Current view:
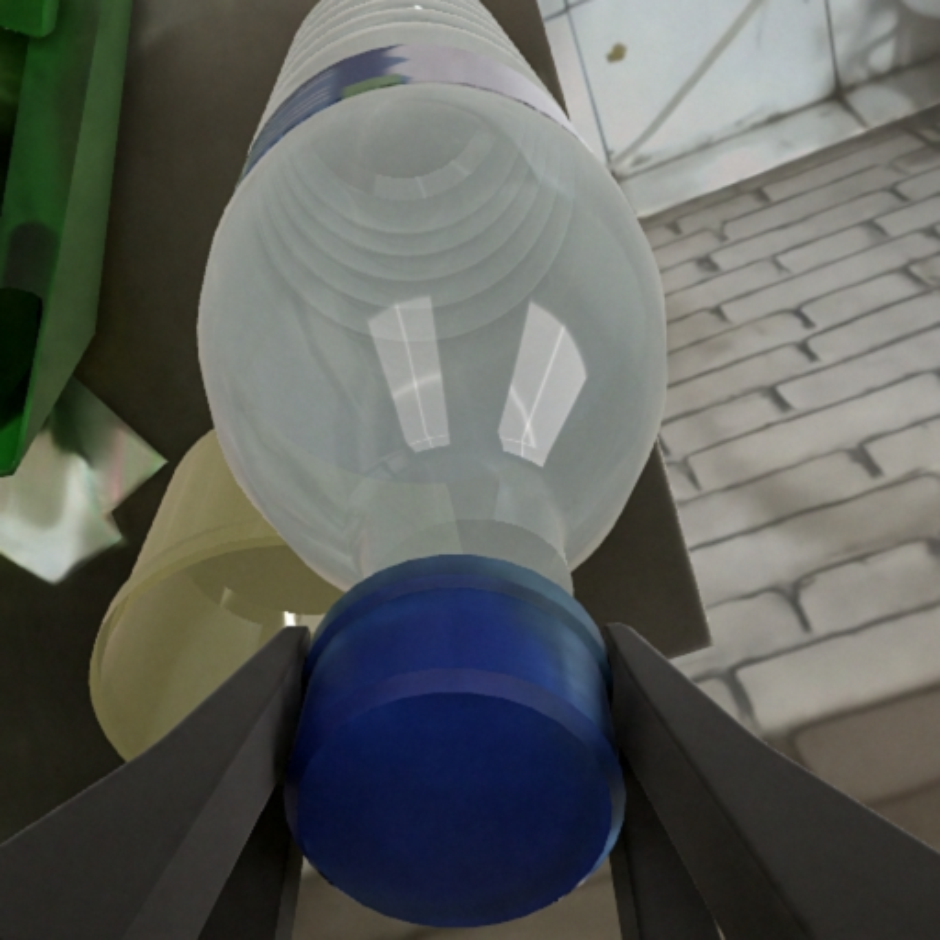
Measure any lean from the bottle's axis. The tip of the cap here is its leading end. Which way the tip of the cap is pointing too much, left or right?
It points too much to the right.
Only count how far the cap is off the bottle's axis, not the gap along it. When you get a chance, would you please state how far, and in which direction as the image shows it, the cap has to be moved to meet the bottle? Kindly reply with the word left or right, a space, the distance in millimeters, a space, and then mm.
right 3 mm
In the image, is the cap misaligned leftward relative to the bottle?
Yes
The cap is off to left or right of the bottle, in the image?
Left
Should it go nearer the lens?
Yes
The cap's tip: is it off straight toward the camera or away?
Away, by 8°.
